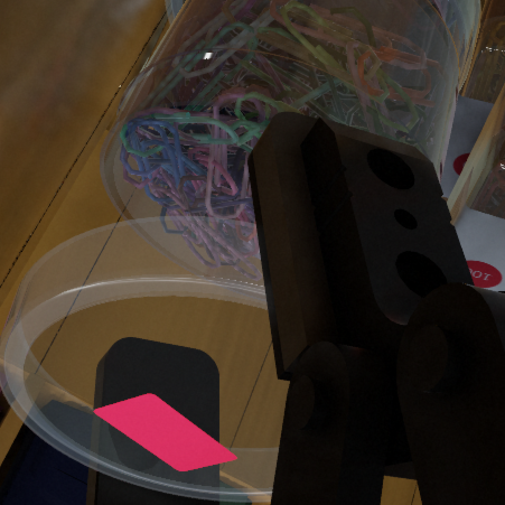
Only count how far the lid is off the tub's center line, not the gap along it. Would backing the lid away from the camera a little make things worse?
No

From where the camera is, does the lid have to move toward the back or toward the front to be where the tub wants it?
back

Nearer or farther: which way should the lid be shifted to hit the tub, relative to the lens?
Farther

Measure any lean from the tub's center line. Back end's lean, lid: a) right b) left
a

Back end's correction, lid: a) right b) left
b

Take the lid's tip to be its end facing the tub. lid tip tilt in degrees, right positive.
-10.2

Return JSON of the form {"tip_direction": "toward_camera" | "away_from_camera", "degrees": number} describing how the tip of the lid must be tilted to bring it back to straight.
{"tip_direction": "toward_camera", "degrees": 11.6}

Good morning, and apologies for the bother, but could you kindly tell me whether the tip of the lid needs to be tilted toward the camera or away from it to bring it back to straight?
Toward

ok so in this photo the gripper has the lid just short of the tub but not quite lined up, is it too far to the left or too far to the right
too far to the right

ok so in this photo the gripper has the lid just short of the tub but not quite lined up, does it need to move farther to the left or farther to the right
farther to the left

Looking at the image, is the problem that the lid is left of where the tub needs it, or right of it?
It's right of it.
